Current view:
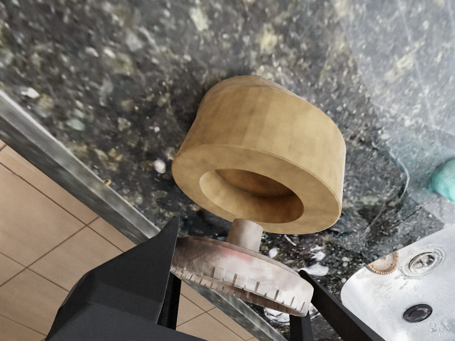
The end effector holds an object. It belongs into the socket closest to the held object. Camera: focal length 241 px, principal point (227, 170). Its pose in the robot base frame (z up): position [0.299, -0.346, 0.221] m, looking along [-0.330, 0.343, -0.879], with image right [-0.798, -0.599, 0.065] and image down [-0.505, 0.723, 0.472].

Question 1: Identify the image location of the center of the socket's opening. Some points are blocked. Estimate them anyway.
(249, 199)

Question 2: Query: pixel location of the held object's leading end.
(248, 224)

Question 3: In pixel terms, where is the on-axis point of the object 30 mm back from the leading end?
(234, 275)

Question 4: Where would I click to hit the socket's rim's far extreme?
(244, 218)

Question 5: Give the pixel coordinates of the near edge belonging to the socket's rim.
(256, 173)

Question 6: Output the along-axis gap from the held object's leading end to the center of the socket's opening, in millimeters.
20.6 mm

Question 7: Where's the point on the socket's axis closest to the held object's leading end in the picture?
(240, 227)

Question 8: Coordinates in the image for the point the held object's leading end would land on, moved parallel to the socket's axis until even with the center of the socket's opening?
(256, 195)

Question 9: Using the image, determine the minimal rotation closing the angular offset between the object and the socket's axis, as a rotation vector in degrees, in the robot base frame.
[1, 1, -1]

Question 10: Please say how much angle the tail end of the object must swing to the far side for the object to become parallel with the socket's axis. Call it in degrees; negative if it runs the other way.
-1

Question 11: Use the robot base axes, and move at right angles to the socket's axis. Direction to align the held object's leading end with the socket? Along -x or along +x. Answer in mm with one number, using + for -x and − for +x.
1.2

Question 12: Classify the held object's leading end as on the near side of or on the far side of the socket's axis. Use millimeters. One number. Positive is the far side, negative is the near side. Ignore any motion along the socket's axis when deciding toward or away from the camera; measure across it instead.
-9.0

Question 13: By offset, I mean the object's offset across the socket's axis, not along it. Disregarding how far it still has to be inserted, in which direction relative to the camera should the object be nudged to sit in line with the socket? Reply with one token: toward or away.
away

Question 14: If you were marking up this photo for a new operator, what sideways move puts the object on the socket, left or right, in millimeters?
Left, 4.0 mm

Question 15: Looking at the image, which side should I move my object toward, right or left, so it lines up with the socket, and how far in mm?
Left, 4.0 mm

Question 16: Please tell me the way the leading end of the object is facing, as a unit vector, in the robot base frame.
[0.02, -0.61, -0.79]

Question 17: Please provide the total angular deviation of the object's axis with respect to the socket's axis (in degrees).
1°
